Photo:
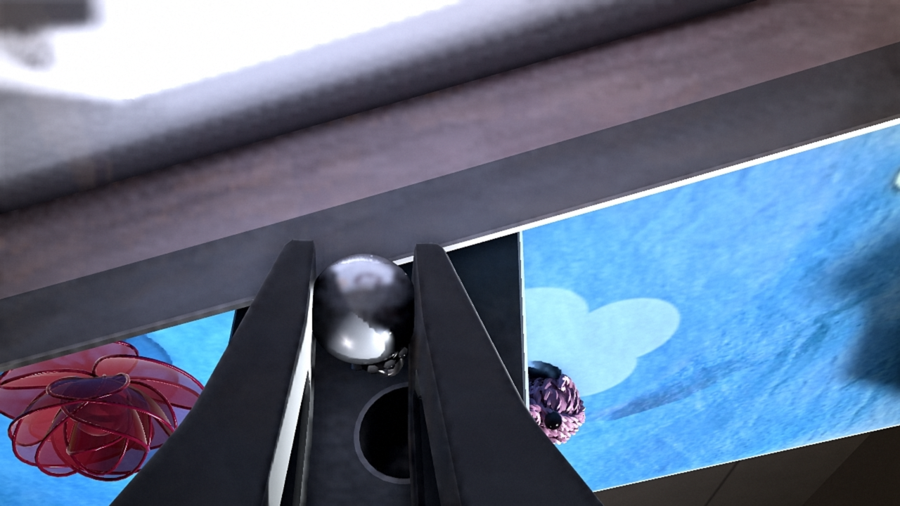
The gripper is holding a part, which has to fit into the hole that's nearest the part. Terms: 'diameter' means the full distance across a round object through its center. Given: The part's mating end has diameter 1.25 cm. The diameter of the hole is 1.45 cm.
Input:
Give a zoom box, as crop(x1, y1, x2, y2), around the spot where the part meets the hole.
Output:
crop(300, 226, 580, 506)
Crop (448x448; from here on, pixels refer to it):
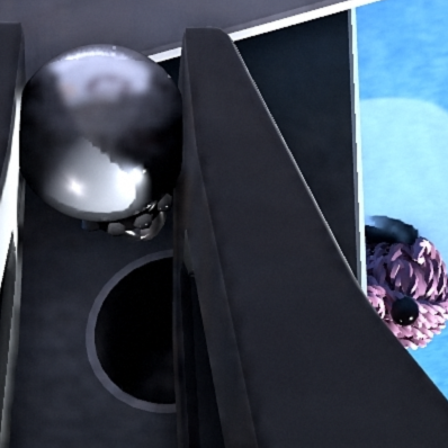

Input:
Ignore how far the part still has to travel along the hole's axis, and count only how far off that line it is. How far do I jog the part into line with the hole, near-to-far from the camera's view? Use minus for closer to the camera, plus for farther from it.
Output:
-2.8 mm

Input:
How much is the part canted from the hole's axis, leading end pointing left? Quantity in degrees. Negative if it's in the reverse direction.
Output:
-1

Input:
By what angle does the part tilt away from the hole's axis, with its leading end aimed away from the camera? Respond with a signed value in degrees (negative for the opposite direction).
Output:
-1
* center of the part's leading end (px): (143, 237)
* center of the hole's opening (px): (172, 327)
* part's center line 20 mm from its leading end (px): (89, 103)
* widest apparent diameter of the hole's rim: 161 px
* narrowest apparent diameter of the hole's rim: 143 px
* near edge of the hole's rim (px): (197, 398)
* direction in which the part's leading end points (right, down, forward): [0.14, 0.60, 0.78]

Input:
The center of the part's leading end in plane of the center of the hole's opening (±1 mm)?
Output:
no
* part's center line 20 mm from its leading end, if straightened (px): (96, 104)
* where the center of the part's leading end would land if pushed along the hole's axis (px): (166, 301)
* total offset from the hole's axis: 2.8 mm
